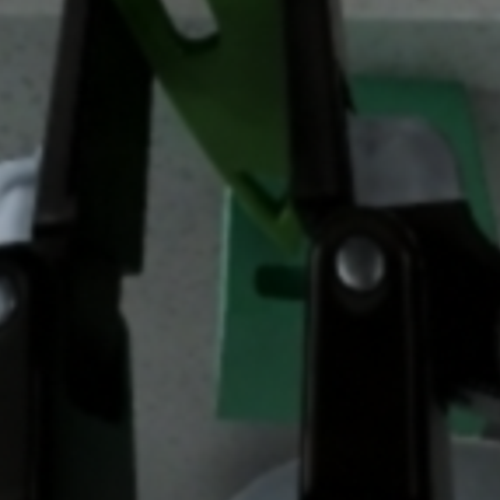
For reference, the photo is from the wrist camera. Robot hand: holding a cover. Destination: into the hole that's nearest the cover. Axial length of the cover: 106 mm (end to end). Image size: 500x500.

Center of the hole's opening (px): (294, 283)
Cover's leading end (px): (293, 246)
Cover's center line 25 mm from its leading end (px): (271, 172)
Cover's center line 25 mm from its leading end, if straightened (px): (304, 163)
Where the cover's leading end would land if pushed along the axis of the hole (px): (289, 269)

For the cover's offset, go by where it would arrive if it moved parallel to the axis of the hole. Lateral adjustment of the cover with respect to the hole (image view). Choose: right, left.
Right

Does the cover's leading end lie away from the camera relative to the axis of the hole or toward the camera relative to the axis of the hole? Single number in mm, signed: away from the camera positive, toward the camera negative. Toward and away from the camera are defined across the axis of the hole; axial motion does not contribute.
+2

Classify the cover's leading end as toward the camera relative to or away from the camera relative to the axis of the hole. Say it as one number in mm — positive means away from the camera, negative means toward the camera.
+2

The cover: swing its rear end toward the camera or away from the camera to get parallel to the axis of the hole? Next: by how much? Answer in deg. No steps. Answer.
Away, 6 degrees
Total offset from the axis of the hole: 3 mm
